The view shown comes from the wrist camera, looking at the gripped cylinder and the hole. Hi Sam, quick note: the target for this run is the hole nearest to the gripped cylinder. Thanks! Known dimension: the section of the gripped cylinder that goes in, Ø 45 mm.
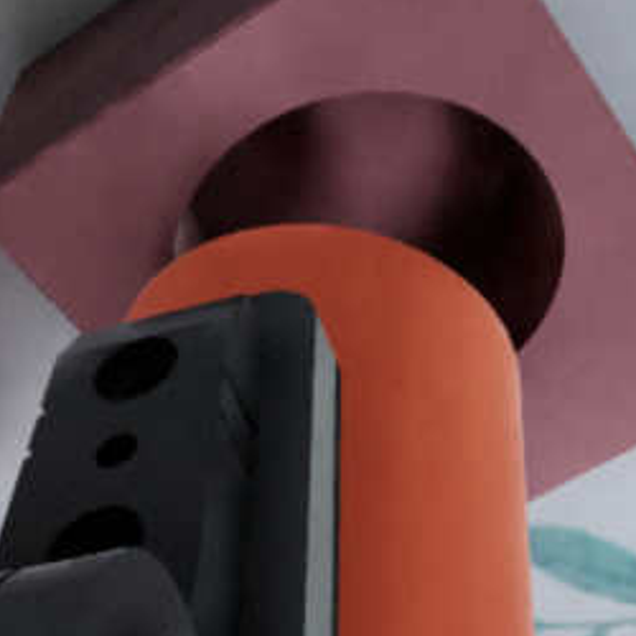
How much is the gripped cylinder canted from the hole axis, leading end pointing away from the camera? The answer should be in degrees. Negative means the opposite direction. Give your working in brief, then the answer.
Leading end at (315, 376)
10 mm back along its center line: (305, 443)
If it were straight, that would be at (319, 437)
The difference has a component of 5.4 px farther from the camera
At about 7.39 px/mm, that's 5.4 / 7.39 = 0.7 mm
Its back end leans asin(0.7 / 10) = 4° that way, so its leading end points closer to the camera
=> -4
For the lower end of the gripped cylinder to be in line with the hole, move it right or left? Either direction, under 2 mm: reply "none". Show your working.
Leading end at (315, 376), hole at (369, 267)
Gap along the axis ≈ 10.2 mm
Pushed straight in, it lands at (312, 322)
Its miss has a component of 62.7 px left
Scale that way ≈ 8.47 px/mm
Offset = 62.7 / 8.47 = 7.4 mm
=> right
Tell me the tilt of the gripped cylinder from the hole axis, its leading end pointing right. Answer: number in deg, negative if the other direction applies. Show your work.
Leading end at (315, 376)
10 mm back along its center line: (305, 443)
If it were straight, that would be at (319, 437)
The difference has a component of 15.4 px left
At about 9.57 px/mm, that's 15.4 / 9.57 = 1.6 mm
Its back end leans asin(1.6 / 10) = 9° that way, so its leading end points right
=> 9
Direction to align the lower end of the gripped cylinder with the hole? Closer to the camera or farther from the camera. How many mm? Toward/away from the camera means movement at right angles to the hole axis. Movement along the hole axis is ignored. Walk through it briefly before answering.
Leading end at (315, 376), hole at (369, 267)
Gap along the axis ≈ 10.2 mm
Pushed straight in, it lands at (312, 322)
Its miss has a component of 48.8 px farther from the camera
Scale that way ≈ 7.01 px/mm
Offset = 48.8 / 7.01 = 7.0 mm
=> closer, 7.0 mm
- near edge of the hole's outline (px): (352, 89)
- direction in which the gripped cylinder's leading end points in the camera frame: [0.12, -0.54, 0.83]
